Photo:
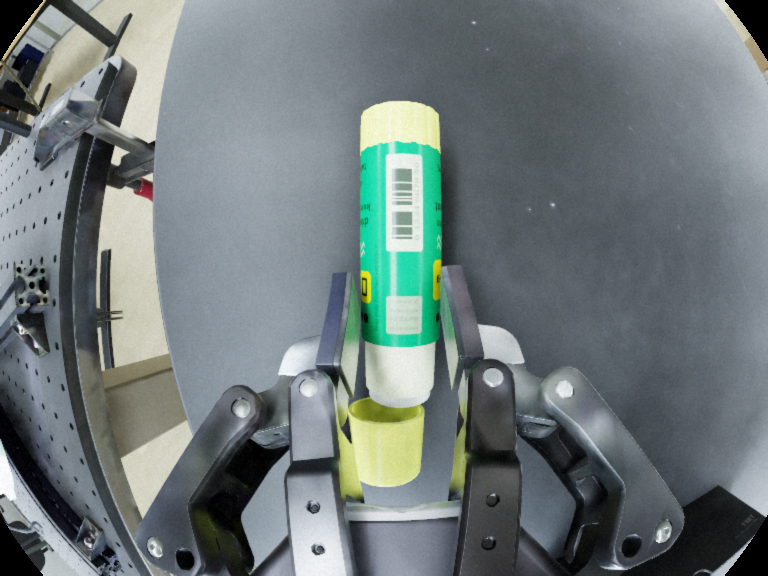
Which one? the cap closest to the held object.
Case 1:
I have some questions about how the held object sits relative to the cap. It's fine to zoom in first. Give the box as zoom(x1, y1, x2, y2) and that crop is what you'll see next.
zoom(230, 90, 630, 490)
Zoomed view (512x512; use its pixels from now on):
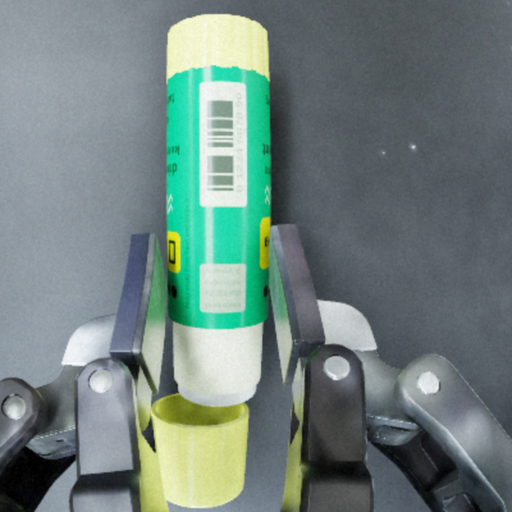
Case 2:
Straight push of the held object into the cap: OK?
No. Swing the held object's tail end 7 deg farther from the camera, pivoting on its leading end. Shift the held object 5.2 mm left and 2.9 mm closer to the camera. Then push it straight in.
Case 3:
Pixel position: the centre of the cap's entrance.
(200, 407)
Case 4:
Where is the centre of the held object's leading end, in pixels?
(217, 388)
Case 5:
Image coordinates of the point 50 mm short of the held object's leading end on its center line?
(218, 230)
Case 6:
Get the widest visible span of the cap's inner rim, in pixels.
87 px
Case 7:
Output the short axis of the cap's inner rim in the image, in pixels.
32 px
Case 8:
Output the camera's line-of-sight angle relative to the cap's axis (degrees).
68 deg
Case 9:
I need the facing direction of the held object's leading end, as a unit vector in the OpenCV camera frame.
[0.00, 0.99, 0.12]
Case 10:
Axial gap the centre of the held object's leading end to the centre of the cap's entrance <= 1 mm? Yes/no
No
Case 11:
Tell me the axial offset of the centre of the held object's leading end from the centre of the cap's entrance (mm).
5.6 mm
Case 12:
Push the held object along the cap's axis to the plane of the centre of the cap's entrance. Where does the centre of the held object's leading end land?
(216, 404)
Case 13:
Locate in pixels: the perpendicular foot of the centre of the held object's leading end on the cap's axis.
(200, 391)
